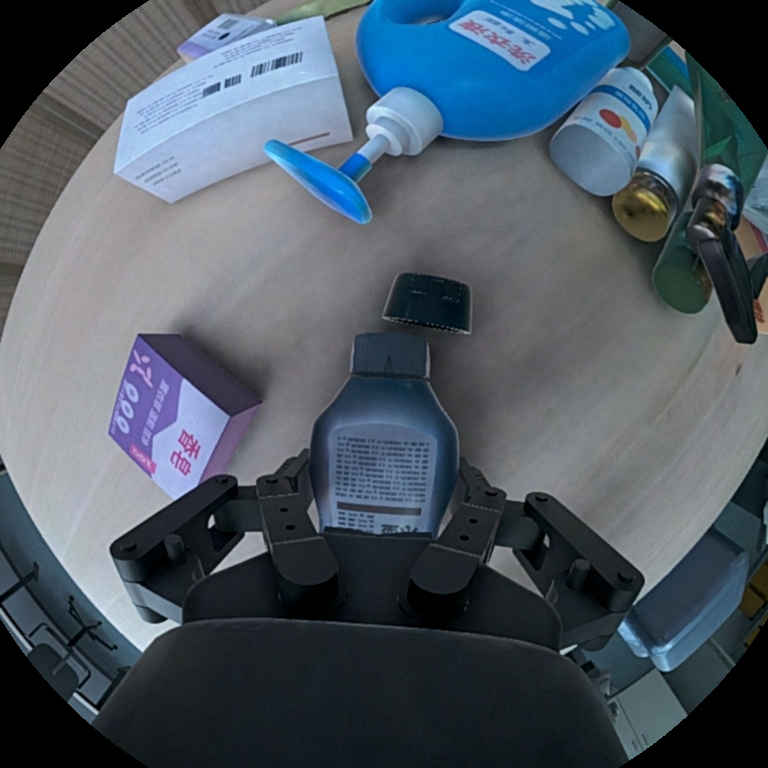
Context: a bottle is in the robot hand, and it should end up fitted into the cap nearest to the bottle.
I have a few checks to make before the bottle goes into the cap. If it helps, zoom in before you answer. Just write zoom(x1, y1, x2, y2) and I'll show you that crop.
zoom(250, 240, 550, 540)
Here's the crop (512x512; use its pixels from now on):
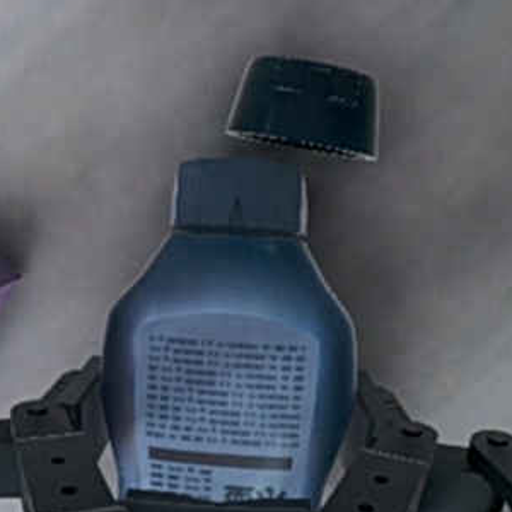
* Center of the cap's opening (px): [300, 145]
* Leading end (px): [241, 171]
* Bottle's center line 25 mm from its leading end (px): [235, 266]
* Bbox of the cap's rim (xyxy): [234, 133, 365, 158]
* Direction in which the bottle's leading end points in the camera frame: [0.06, -1.00, 0.05]
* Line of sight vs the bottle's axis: 79.2°
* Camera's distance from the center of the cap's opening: 13.8 cm
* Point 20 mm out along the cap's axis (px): [286, 221]
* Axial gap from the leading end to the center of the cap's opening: 9 mm
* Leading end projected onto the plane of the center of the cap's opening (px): [247, 136]
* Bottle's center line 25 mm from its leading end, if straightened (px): [225, 263]
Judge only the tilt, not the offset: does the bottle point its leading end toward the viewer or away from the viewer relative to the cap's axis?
Away
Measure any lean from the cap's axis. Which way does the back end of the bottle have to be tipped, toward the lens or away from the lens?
Away from the lens
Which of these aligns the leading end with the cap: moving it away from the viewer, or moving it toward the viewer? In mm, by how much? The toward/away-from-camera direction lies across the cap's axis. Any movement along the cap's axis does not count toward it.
Hard to tell from this view: probably between 9 mm toward and 18 mm away. I'd look again from closer, or from another side.
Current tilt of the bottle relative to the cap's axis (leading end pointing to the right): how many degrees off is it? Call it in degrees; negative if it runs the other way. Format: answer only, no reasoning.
-6.6
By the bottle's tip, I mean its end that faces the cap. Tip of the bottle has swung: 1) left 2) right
1
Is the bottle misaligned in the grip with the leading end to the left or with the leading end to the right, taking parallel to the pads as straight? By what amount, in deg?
0.6° right
